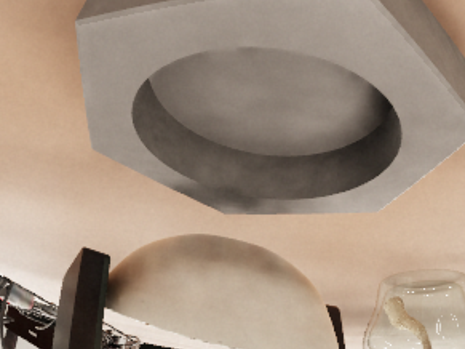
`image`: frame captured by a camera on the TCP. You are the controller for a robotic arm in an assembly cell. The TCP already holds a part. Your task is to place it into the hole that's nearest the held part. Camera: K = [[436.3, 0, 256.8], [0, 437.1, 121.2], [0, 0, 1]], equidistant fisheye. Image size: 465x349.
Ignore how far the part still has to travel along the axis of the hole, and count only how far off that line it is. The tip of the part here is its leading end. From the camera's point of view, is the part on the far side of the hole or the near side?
The far side
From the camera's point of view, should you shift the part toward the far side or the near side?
The near side
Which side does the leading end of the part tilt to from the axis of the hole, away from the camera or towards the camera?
Towards
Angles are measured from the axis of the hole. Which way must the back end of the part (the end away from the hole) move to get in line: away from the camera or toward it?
Toward it
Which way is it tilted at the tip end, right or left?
right
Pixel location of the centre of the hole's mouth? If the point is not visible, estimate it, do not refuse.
x=264, y=142
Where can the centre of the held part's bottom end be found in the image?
x=234, y=242
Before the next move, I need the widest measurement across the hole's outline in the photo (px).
272
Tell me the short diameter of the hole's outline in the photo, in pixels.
150
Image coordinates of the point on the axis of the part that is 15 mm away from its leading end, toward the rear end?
x=221, y=295
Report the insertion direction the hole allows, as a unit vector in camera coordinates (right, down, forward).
[0.11, -0.82, 0.56]
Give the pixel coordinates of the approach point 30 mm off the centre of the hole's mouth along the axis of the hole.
x=248, y=268
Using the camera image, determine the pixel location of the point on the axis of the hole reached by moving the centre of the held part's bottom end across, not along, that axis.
x=256, y=206
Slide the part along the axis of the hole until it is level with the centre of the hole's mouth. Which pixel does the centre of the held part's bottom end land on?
x=241, y=189
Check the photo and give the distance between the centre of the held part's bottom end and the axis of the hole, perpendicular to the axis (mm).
27.9
